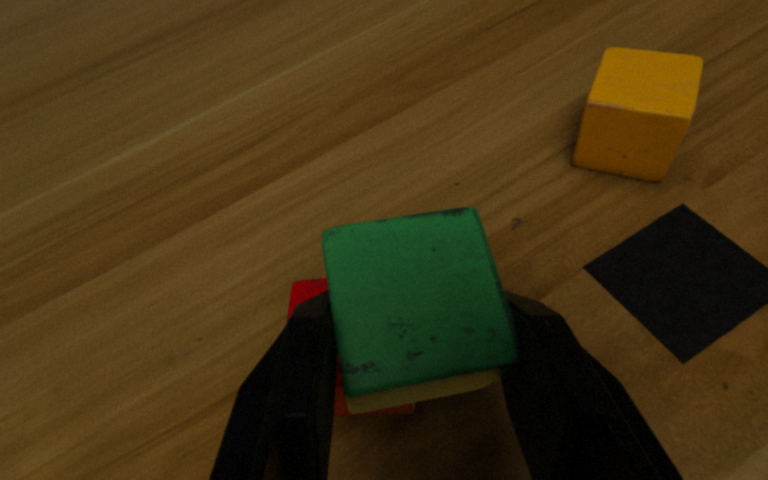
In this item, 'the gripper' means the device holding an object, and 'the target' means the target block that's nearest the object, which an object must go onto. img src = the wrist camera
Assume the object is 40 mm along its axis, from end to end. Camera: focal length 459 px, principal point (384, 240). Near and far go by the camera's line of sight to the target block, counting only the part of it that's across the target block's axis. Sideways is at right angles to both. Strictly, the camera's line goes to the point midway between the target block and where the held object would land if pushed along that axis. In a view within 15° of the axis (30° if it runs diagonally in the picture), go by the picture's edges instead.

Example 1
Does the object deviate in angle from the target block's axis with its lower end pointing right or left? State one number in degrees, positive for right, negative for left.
-7
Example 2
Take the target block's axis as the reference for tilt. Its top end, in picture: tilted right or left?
right
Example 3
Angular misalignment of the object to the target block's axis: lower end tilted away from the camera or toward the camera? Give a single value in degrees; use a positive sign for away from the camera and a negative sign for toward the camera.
12
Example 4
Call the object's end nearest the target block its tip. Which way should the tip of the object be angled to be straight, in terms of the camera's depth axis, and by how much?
Toward the camera, 12°
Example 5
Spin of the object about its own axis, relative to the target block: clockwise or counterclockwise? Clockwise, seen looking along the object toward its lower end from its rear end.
Counterclockwise
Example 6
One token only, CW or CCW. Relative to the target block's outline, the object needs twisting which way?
CW
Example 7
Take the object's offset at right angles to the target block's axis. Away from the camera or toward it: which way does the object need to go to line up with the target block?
away
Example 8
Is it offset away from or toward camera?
Toward
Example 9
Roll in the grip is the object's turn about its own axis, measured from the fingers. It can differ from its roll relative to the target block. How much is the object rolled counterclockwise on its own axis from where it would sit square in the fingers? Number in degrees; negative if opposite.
10
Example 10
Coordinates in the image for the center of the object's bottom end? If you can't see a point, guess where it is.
(404, 334)
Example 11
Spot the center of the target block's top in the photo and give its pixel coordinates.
(340, 326)
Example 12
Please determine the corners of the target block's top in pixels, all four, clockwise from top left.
(290, 279), (398, 269), (401, 382), (276, 389)
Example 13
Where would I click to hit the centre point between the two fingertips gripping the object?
(413, 295)
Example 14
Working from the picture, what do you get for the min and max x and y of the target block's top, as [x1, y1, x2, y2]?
[276, 269, 401, 389]
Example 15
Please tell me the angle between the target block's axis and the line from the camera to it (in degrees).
28°
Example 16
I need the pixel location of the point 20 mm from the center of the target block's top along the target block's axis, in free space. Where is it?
(324, 299)
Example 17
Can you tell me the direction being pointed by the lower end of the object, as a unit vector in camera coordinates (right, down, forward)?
[-0.04, 0.44, 0.90]
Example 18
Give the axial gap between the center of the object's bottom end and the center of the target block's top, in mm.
8 mm
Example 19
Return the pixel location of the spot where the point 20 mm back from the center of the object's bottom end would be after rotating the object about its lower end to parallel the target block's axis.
(394, 306)
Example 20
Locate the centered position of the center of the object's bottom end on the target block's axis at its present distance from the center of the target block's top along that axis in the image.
(334, 316)
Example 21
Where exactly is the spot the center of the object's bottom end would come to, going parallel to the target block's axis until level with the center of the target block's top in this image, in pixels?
(407, 343)
